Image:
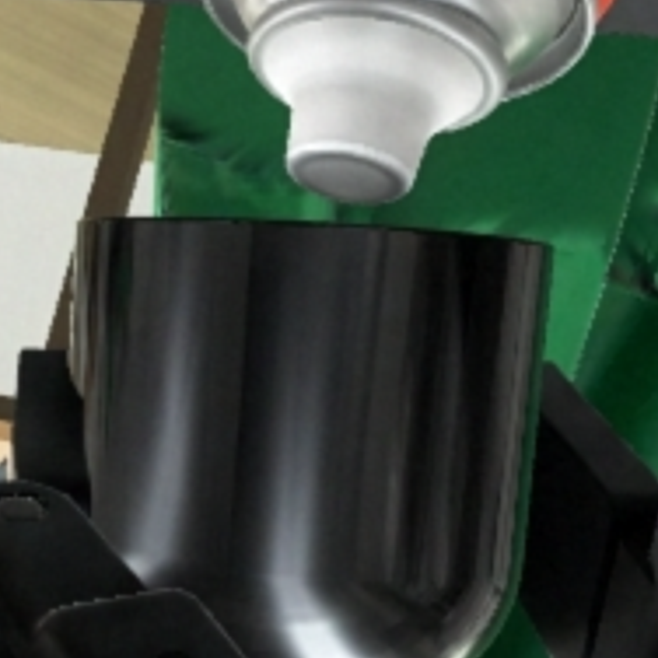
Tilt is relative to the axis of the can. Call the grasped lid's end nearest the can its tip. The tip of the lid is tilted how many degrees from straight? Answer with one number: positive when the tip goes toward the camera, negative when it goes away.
+19°

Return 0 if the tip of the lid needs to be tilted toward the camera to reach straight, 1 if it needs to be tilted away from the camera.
1

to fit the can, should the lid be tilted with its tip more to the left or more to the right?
right

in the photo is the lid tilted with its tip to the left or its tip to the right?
left

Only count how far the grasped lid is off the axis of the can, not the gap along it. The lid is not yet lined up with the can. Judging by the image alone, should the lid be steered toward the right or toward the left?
Toward the right

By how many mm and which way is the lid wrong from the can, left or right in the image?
3.0 mm left

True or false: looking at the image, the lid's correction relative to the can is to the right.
True

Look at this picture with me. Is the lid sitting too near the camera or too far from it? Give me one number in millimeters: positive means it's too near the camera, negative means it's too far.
+9.2 mm
